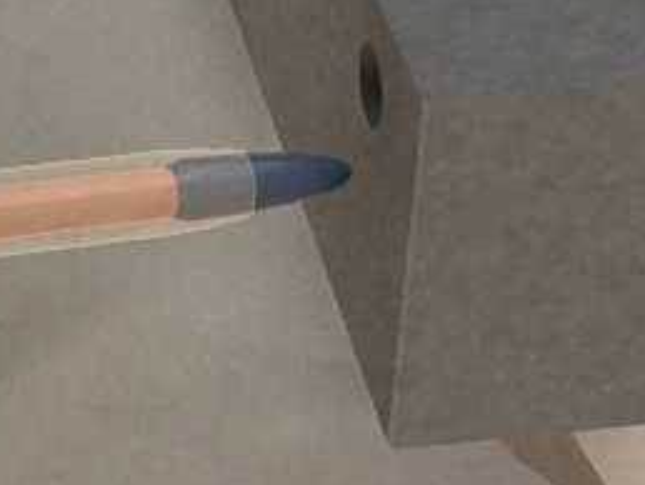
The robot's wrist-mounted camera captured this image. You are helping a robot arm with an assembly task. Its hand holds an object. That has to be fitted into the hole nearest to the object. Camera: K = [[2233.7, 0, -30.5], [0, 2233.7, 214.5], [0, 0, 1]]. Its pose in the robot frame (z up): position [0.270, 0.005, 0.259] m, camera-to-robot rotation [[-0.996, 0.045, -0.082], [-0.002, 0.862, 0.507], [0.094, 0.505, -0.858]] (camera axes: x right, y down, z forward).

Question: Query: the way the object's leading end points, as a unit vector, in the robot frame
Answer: [-0.97, 0.05, -0.22]
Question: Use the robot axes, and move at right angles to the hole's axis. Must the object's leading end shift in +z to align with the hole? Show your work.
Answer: Move down in the image ≈ -7.9 mm, along [-0.05, 0.87, 0.49]
Move away from the camera ≈ 3.1 mm, along [-0.03, 0.49, -0.87]
z: -7.9 × 0.49 + 3.1 × -0.87 = -6.6 mm
Answer: No
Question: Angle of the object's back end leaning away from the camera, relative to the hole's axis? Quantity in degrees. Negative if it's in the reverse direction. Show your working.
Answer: If it were straight, the object would be seen about 77° from end-on
It's seen about 63° from end-on
Its back end leans 77 - 63 = 14° towards the camera, so its leading end points away from the camera
Answer: -14
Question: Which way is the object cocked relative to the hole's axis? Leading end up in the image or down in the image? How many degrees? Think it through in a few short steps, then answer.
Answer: Leading end at (350, 171)
20 mm back along its center line: (153, 194)
If it were straight, that would be at (139, 190)
The difference has a component of 4.1 px down in the image
At about 10.81 px/mm, that's 4.1 / 10.81 = 0.4 mm
Its back end leans asin(0.4 / 20) = 1° that way, so its leading end points up in the image
Answer: 1° up
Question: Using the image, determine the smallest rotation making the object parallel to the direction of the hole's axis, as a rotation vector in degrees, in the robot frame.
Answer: [-1, 13, 6]
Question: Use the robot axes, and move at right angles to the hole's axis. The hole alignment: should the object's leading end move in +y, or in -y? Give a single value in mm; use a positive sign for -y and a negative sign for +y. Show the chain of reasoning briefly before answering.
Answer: Move down in the image ≈ -7.9 mm, along [-0.05, 0.87, 0.49]
Move away from the camera ≈ 3.1 mm, along [-0.03, 0.49, -0.87]
y: -7.9 × 0.87 + 3.1 × 0.49 = -5.4 mm
Answer: +5.4
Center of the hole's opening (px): (370, 85)
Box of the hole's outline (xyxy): [359, 40, 381, 130]
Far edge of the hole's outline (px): (359, 87)
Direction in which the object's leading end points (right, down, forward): [0.95, -0.11, 0.29]
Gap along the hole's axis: 3.4 mm
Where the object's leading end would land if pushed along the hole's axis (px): (385, 167)
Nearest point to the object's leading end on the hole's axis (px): (335, 88)
